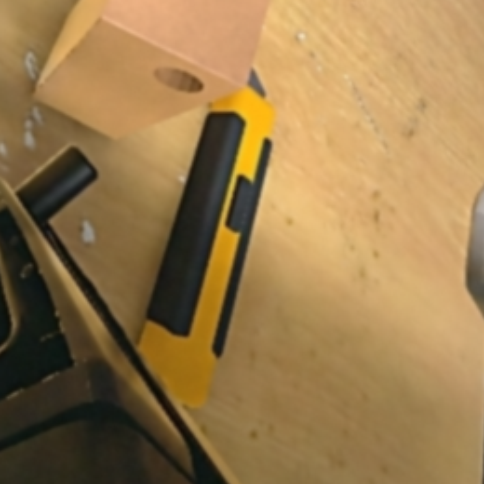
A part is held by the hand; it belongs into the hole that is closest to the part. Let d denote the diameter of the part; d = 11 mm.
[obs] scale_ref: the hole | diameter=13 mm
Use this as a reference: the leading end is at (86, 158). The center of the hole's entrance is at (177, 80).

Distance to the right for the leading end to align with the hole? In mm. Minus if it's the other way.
14
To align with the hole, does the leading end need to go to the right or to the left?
Right
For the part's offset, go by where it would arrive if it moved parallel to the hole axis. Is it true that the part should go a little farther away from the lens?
No
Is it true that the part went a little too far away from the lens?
Yes
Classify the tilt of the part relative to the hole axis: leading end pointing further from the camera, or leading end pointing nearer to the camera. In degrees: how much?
11 degrees nearer
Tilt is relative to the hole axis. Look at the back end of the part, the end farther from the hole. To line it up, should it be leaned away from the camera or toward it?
Toward it
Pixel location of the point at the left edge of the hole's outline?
(153, 71)
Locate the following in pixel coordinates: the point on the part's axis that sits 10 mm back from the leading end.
(57, 183)
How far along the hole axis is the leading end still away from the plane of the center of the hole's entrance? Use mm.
28 mm
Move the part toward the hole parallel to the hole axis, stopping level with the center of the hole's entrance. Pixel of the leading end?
(123, 65)
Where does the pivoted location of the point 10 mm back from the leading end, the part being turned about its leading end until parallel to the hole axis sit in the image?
(72, 195)
